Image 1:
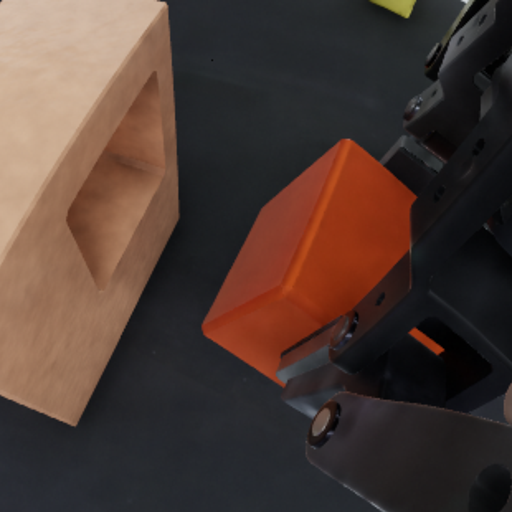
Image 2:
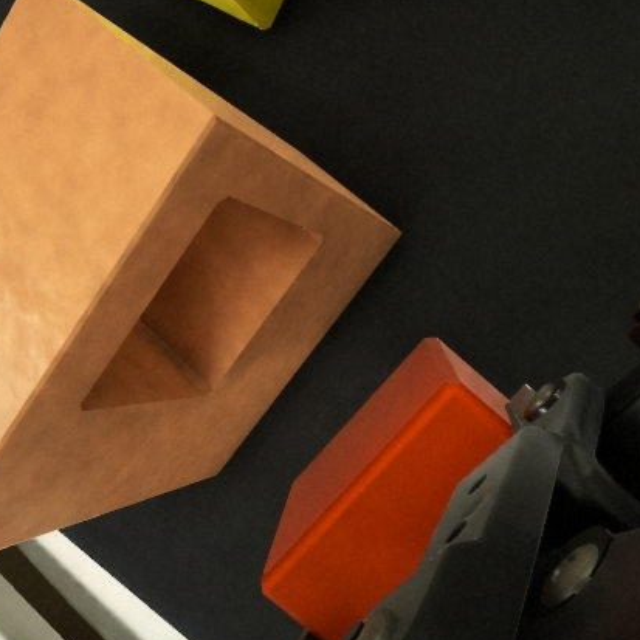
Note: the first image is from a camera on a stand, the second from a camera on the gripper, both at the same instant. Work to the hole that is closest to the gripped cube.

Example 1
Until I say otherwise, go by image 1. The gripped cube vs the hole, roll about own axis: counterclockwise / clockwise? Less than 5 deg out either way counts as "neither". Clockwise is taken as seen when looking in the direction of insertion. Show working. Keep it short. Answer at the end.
Across its leading end, its midline runs from (231, 313) to (298, 174)
Matched to the hole, that would run from (229, 314) to (300, 172)
So it's rolled about 3° clockwise
So: neither
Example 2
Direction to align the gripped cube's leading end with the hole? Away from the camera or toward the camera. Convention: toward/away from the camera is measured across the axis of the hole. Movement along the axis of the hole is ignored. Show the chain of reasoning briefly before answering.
Image 1: leading end at (269, 237), hole at (126, 188)
Image 2: leading end at (353, 442), hole at (215, 314)
Let g be the gap along the axis, d the offset away from image 1's camera, and s the offset downward in image 1
s ≈ -1.4 mm
In image 1 it looks 38.6 mm out along the axis: 0.95 g + 0.32 d = 38.6
In image 2 it looks 0.3 mm across the axis (down is positive): -0.72 d + 0.69 s = 0.3
Solving: g = 41.2 mm, d = -1.8 mm
So: Away
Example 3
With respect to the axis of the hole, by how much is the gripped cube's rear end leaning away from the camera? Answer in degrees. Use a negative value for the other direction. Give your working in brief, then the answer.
If it were straight, the gripped cube would be seen about 89° from end-on
It's seen about 103° from end-on
Its rear end leans 103 - 89 = 14° away from the camera, so its leading end points toward the camera
So: 14
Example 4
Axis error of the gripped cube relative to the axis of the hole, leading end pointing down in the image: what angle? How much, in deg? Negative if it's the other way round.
-12
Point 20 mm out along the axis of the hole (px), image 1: (193, 212)
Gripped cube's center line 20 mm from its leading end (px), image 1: (327, 280)
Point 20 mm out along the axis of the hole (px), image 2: (280, 374)
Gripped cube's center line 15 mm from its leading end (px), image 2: (410, 490)
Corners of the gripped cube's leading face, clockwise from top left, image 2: (428, 331), (451, 378), (254, 589), (289, 484)
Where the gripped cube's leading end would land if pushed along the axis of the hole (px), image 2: (211, 312)
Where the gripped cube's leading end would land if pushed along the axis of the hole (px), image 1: (126, 183)
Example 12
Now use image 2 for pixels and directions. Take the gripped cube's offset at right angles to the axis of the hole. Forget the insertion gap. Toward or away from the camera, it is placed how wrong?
Too much toward the camera
